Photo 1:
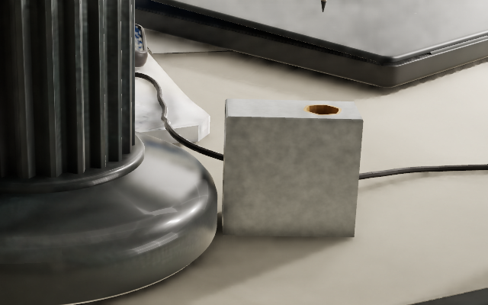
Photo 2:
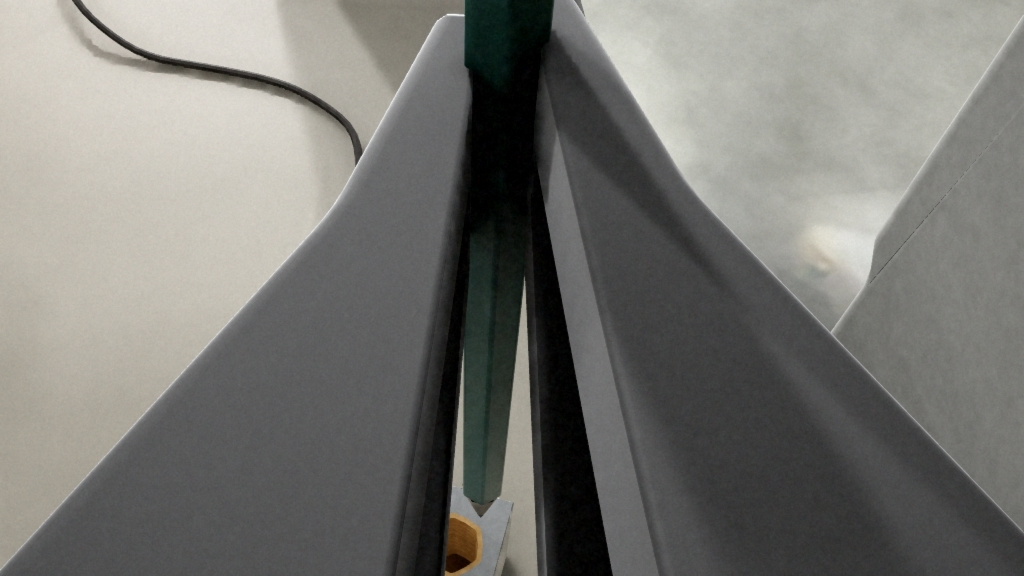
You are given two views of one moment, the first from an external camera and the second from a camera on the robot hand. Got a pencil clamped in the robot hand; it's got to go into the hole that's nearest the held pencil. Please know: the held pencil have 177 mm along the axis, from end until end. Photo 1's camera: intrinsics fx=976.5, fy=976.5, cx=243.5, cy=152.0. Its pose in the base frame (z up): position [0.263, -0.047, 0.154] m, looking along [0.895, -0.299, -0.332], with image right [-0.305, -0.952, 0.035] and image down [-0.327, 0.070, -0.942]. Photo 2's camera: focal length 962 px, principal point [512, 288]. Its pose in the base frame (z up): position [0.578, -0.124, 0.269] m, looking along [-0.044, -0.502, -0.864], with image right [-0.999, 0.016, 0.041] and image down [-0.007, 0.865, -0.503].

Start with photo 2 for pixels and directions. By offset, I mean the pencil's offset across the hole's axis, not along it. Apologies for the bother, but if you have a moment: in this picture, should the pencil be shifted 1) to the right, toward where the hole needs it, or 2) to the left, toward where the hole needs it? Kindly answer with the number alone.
2
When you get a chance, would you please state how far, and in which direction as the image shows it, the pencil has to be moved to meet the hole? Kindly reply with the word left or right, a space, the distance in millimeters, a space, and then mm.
left 6.1 mm
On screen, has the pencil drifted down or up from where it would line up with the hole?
Down
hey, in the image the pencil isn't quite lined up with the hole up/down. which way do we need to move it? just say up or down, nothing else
up
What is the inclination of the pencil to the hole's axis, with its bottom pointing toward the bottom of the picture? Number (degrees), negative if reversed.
1
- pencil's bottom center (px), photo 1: [322, 12]
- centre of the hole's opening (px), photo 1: [322, 109]
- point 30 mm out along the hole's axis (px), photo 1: [327, 29]
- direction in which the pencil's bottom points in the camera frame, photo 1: [-0.05, 0.94, 0.33]
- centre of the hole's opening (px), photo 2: [452, 544]
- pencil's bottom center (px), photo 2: [480, 516]
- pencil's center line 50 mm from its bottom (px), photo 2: [486, 411]
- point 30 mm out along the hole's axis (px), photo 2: [450, 504]
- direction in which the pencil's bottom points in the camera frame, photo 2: [-0.04, 0.51, 0.86]
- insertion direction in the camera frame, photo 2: [-0.04, 0.50, 0.86]
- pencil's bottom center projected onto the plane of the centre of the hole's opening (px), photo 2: [478, 566]
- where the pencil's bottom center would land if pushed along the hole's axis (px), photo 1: [316, 115]
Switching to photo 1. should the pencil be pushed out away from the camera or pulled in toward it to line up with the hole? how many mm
pushed out away from the camera, 7.4 mm
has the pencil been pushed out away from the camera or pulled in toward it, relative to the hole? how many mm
pulled in toward the camera, 7.4 mm
